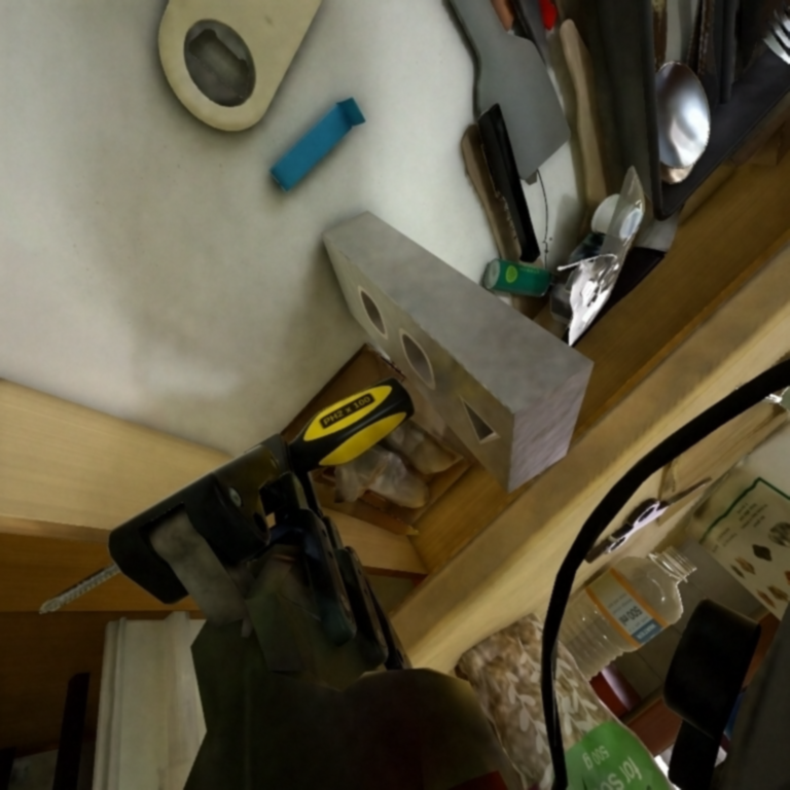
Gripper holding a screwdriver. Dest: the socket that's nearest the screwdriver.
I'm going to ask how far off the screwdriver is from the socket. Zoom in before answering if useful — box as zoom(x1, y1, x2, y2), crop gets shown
zoom(240, 280, 490, 530)
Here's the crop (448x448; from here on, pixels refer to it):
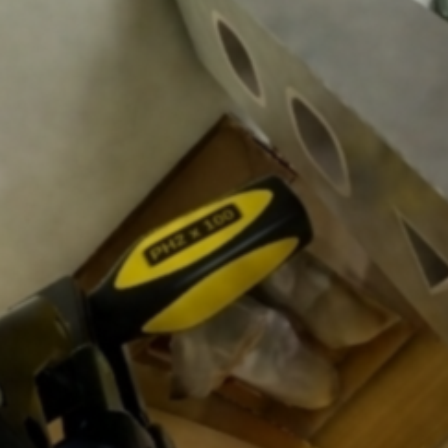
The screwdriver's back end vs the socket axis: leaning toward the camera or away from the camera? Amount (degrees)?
Away, 1°
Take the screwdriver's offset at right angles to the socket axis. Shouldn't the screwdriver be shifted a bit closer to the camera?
Yes
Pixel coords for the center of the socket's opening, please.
(317, 142)
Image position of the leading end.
(299, 203)
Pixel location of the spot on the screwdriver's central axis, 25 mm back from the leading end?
(229, 245)
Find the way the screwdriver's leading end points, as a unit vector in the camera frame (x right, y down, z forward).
[0.85, -0.50, 0.16]
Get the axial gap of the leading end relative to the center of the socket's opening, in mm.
12.4 mm
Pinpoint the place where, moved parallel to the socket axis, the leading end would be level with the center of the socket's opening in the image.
(333, 184)
